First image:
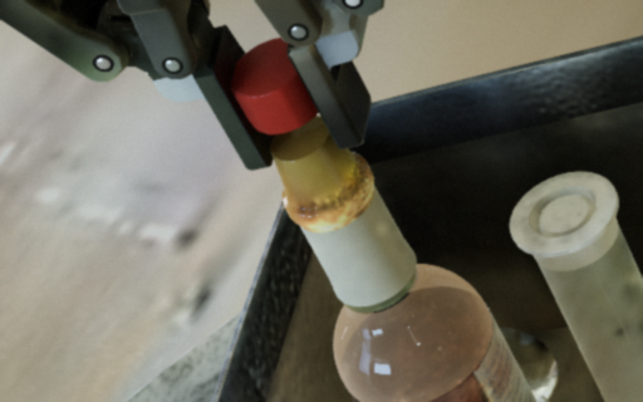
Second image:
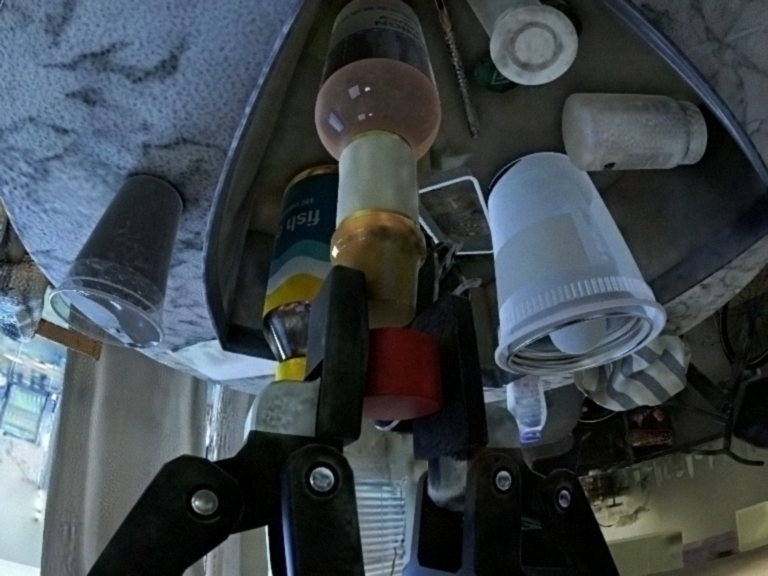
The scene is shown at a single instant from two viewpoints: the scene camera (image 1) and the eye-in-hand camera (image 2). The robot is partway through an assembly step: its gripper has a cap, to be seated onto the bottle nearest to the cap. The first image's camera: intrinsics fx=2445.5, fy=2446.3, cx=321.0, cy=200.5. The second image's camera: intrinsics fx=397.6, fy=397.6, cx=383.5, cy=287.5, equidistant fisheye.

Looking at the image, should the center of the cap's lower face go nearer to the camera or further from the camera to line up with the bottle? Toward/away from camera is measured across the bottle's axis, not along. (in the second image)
Further
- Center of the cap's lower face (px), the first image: (289, 104)
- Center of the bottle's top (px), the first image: (300, 138)
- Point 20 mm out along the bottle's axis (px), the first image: (271, 85)
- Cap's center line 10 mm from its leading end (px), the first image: (275, 78)
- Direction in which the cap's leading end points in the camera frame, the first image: [0.39, 0.70, 0.60]
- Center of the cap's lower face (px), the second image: (387, 348)
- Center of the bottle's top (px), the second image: (379, 316)
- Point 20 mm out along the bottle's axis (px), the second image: (380, 394)
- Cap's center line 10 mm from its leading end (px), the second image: (387, 389)
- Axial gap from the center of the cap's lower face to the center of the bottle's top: 9.8 mm
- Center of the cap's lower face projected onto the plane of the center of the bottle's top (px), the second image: (386, 311)
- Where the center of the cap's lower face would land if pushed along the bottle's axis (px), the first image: (303, 130)
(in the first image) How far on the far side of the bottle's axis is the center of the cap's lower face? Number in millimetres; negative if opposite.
2.6
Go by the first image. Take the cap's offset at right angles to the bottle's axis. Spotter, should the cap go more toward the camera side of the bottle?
Yes
